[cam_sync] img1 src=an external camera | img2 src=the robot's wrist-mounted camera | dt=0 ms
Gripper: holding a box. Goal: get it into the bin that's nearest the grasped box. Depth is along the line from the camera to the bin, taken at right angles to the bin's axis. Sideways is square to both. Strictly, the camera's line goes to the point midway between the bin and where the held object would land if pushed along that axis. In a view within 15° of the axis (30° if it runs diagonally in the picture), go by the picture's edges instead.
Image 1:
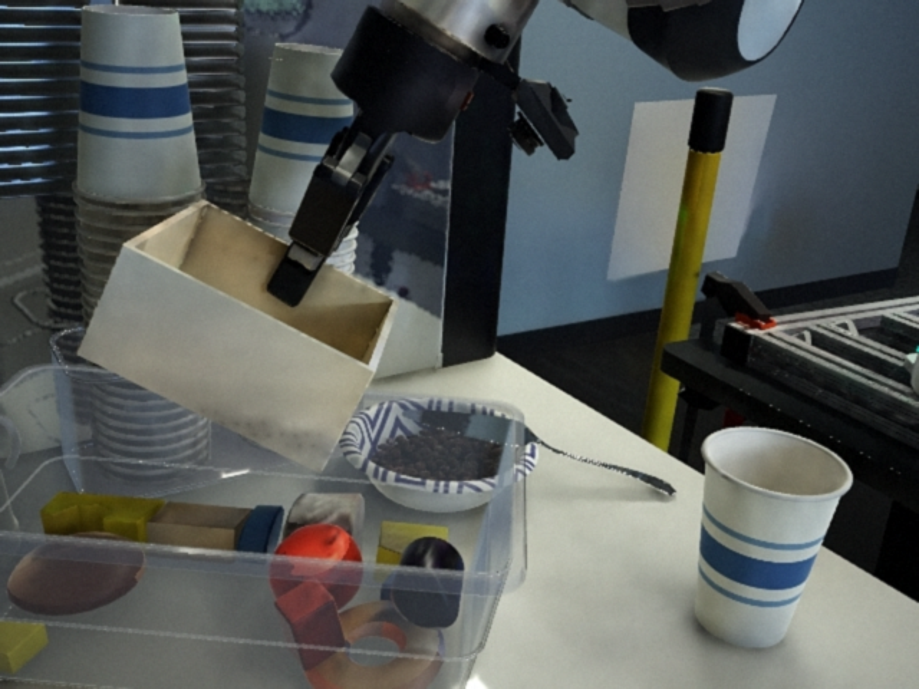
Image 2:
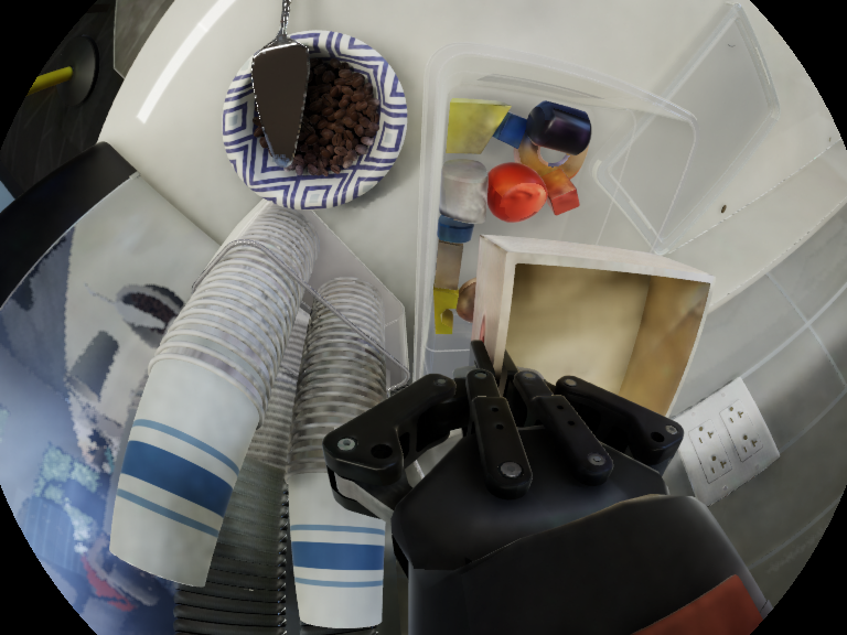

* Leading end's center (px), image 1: (234, 370)
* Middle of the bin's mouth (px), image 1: (234, 453)
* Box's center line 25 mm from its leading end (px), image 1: (252, 332)
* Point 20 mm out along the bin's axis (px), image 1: (234, 421)
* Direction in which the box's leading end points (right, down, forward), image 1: [-0.47, 0.84, 0.28]
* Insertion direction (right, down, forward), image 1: [-0.07, 0.92, 0.38]
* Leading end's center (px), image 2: (564, 338)
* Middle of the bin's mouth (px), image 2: (544, 290)
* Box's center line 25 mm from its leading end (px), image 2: (579, 355)
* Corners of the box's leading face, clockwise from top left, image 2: (479, 234), (655, 253), (613, 407), (462, 417)
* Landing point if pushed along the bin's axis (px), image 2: (541, 290)
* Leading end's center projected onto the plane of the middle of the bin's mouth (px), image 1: (236, 450)

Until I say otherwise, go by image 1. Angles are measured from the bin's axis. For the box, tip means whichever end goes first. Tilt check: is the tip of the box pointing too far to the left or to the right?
left

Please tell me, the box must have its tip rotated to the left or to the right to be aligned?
To the right.

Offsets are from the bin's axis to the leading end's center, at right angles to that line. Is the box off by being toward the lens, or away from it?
Away from the lens, 2.7 mm.

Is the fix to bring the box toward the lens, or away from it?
Toward the lens, 2.7 mm.

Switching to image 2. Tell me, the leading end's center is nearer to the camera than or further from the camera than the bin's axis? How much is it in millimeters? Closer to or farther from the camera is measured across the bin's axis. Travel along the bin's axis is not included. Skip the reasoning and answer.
Nearer, 1.7 mm

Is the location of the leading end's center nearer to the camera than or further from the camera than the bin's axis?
Nearer
